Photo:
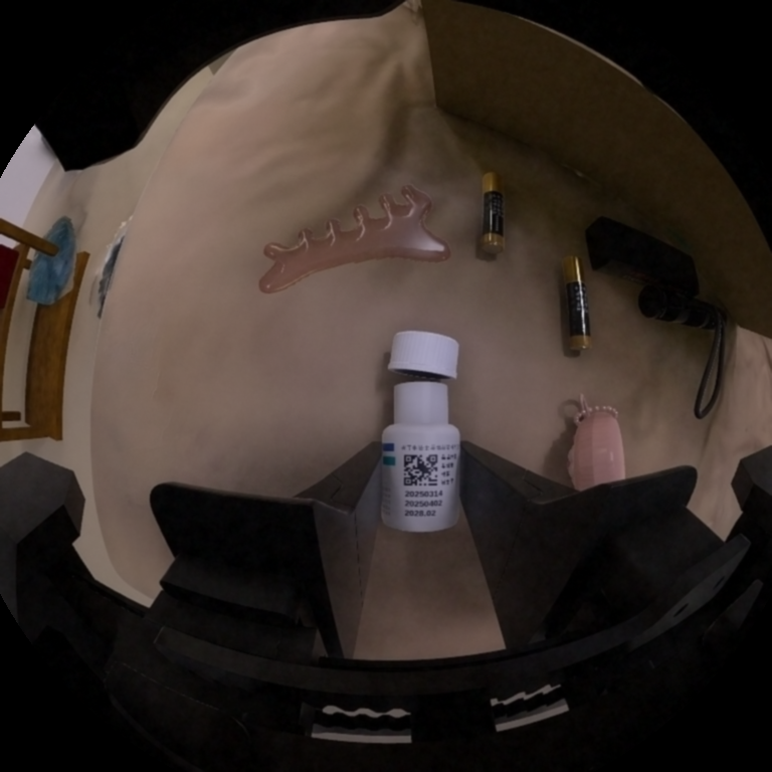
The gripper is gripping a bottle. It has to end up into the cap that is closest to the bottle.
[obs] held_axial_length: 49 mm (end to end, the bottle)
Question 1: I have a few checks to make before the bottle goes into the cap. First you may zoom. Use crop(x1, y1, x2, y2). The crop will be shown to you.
crop(330, 280, 590, 540)
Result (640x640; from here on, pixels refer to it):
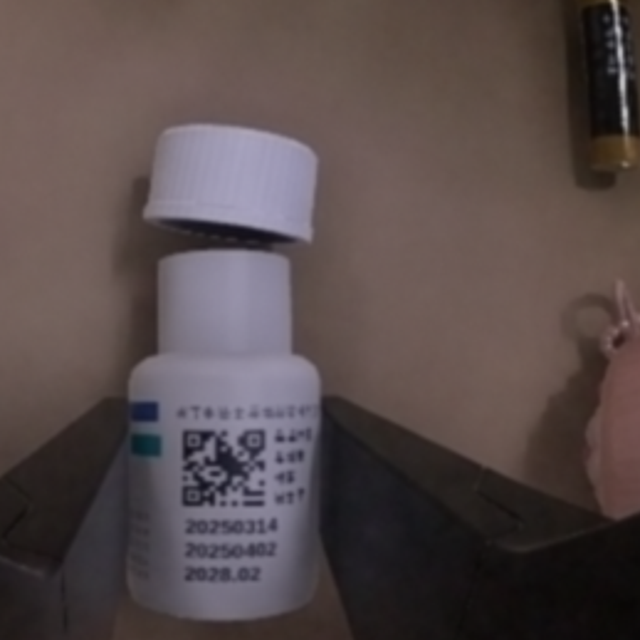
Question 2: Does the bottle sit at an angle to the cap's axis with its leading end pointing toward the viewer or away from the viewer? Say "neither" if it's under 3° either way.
Away
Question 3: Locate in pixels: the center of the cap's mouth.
(226, 231)
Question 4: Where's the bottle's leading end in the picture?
(223, 263)
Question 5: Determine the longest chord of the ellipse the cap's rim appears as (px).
145
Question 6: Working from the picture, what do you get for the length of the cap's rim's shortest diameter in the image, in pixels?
14
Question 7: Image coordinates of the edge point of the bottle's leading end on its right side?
(289, 262)
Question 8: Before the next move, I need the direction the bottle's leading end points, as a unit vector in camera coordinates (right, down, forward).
[0.01, -0.98, 0.19]
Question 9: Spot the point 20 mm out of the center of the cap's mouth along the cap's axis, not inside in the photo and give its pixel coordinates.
(206, 368)
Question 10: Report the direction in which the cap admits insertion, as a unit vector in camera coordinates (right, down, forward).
[0.15, -0.99, 0.04]
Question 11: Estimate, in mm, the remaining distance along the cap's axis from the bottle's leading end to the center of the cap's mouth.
4.6 mm
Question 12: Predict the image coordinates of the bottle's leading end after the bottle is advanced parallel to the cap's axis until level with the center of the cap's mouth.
(228, 231)
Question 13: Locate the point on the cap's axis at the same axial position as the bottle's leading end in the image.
(222, 263)
